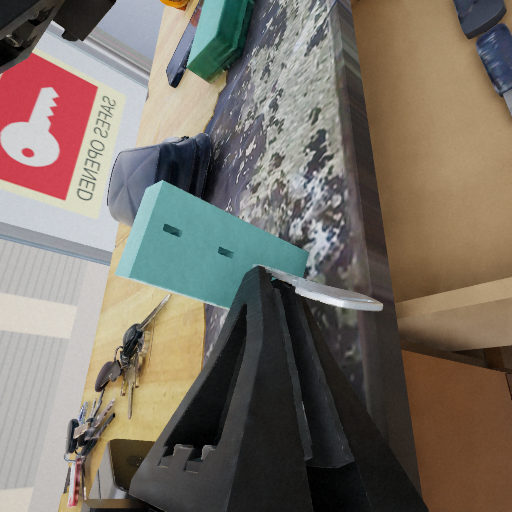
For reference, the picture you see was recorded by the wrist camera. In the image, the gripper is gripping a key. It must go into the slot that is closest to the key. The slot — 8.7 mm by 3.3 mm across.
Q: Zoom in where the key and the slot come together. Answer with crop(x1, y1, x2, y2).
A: crop(190, 190, 320, 320)
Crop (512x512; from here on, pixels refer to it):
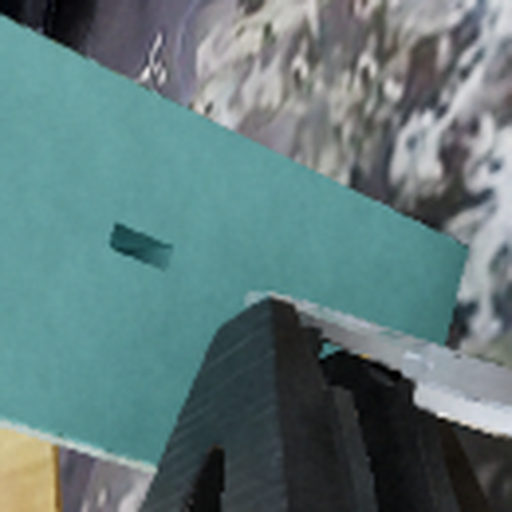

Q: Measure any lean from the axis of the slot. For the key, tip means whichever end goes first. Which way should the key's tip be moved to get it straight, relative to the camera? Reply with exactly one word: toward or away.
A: toward

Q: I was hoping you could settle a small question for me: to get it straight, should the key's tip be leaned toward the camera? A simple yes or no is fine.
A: Yes

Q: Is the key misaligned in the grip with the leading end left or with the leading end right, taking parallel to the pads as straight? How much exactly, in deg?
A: Left, 5°

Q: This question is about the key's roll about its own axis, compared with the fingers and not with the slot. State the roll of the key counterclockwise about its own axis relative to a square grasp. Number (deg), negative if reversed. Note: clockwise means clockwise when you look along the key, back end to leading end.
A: 10

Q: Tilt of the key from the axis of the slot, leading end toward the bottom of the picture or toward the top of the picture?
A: Up

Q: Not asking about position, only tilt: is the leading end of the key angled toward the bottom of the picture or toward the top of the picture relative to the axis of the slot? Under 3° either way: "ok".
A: Up

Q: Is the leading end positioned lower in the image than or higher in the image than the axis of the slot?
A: Lower

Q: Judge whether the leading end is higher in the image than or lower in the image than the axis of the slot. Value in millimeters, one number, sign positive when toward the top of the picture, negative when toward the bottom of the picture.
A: -5.7

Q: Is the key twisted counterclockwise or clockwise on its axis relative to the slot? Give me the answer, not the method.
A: Counterclockwise
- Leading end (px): [255, 297]
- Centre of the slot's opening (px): [141, 247]
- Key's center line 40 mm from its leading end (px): [490, 384]
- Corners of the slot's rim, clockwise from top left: [115, 222], [174, 246], [166, 271], [107, 247]
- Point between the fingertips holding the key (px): [315, 350]
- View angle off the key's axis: 31°
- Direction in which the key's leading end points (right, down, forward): [-0.48, -0.15, 0.86]

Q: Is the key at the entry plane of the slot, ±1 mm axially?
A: No
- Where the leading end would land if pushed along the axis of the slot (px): [138, 294]
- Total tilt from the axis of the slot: 11°
